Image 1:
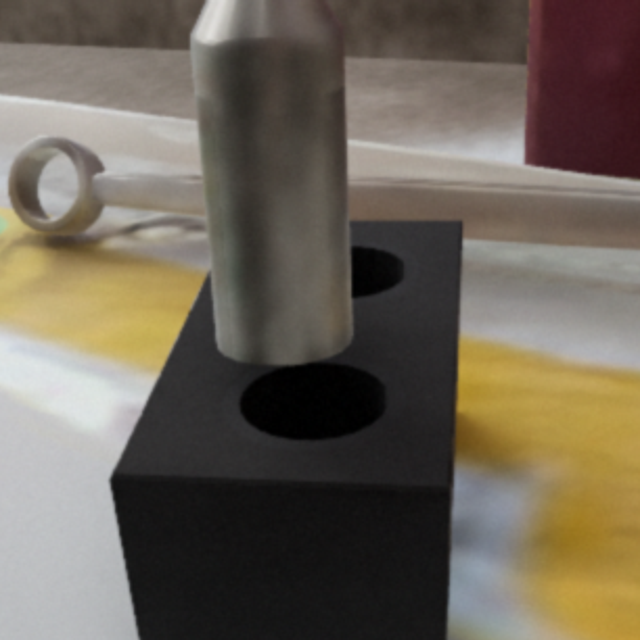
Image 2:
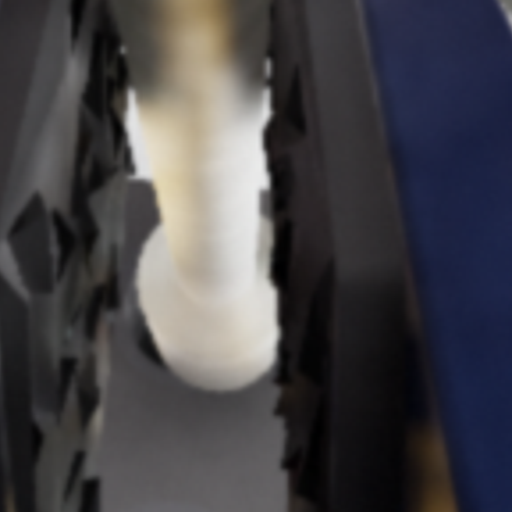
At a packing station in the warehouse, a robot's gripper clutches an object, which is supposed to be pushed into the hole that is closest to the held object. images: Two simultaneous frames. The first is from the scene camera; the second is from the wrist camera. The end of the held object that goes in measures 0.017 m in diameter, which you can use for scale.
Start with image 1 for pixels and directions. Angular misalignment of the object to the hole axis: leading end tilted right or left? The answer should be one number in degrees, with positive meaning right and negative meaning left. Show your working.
Leading end at [284, 342]
30 mm back along its center line: [272, 90]
If it were straight, that would be at [267, 98]
The difference has a component of 5.2 px right
At about 9.11 px/mm, that's 5.2 / 9.11 = 0.6 mm
Its upper end leans asin(0.6 / 30) = 1° that way, so its leading end points left
Final answer: -1
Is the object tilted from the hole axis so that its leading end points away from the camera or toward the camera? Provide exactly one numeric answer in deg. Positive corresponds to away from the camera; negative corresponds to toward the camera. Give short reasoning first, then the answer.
Leading end at [284, 342]
30 mm back along its center line: [272, 90]
If it were straight, that would be at [267, 98]
The difference has a component of 10.5 px away from the camera
At about 2.67 px/mm, that's 10.5 / 2.67 = 3.9 mm
Its upper end leans asin(3.9 / 30) = 7° that way, so its leading end points toward the camera
Final answer: -7
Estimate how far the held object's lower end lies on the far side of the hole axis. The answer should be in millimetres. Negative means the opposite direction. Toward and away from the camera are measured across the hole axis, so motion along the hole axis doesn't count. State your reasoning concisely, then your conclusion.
Image 1: leading end at [284, 342], hole at [313, 399]
Image 2: leading end at [220, 325], hole at [194, 305]
Let g be the gap along the axis, d the offset away from image 1's camera, and s the offset to the right in image 1
s ≈ -3.2 mm
In image 1 it looks 7.3 mm out along the axis: 0.85 g + 0.52 d + 0.01 s = 7.3
In image 2 it looks -2.8 mm out along the axis: 0.28 g - 0.96 d + 0.03 s = -2.8
Solving: g = 5.9 mm, d = 4.5 mm
Final answer: 4.5
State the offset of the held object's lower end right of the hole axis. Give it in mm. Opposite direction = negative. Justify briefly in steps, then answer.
Leading end at [284, 342], hole at [313, 399]
Gap along the axis ≈ 5.8 mm
Pushed straight in, it lands at [287, 382]
Its miss has a component of 25.3 px left
Scale that way ≈ 8.02 px/mm
Offset = 25.3 / 8.02 = 3.2 mm
Final answer: -3.2
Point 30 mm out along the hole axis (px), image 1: [301, 163]
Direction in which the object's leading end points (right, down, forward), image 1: [0.04, 0.89, 0.45]
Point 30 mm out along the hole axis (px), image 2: [186, 232]
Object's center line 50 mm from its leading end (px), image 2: [208, 254]
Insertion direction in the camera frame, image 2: [-0.05, 0.38, 0.93]
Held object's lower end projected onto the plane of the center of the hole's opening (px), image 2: [220, 337]
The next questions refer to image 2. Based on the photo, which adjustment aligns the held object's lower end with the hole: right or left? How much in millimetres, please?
Left, 3.1 mm
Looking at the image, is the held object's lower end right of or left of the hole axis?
Right
